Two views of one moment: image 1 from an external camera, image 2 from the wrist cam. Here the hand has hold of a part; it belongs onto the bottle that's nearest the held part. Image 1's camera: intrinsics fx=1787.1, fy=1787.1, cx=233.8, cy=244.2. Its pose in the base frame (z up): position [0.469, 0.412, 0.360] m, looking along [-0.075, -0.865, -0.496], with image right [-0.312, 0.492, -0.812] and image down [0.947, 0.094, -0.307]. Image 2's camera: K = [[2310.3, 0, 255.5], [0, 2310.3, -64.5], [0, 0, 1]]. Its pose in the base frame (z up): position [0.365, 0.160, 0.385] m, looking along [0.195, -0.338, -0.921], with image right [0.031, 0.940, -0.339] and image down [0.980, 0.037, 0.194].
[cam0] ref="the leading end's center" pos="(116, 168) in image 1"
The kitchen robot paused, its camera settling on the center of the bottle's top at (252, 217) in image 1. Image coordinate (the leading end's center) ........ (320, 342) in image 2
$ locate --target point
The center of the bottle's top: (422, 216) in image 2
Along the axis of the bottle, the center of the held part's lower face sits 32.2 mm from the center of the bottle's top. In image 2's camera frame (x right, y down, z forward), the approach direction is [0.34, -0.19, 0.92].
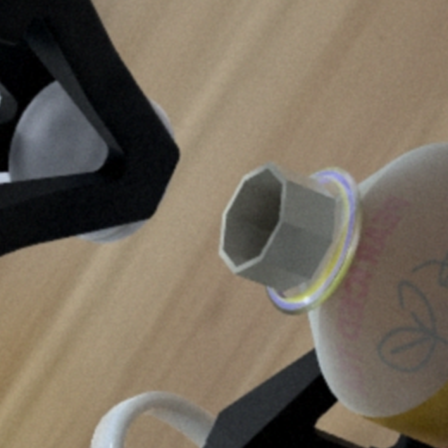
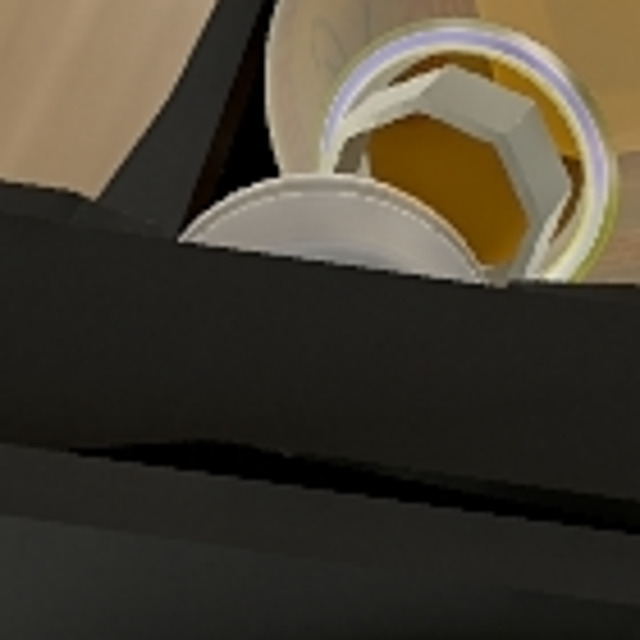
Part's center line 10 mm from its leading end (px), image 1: (81, 154)
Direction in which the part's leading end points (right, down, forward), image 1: [0.62, 0.25, 0.74]
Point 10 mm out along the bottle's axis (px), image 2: (393, 249)
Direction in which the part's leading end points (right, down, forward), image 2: [0.03, -0.21, 0.98]
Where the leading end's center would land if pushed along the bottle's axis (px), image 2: (424, 223)
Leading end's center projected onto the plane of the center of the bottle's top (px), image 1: (251, 221)
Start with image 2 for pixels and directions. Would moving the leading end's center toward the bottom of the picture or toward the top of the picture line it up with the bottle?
Up
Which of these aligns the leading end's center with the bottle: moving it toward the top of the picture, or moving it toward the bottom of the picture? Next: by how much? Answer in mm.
0.7 mm up
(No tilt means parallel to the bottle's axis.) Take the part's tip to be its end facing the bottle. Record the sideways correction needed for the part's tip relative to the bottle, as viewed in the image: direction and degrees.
Right, 18.1°
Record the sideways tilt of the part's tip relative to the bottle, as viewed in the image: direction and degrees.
Left, 18.1°
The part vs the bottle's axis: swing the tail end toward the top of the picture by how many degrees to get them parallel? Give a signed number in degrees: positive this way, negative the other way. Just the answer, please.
0.2
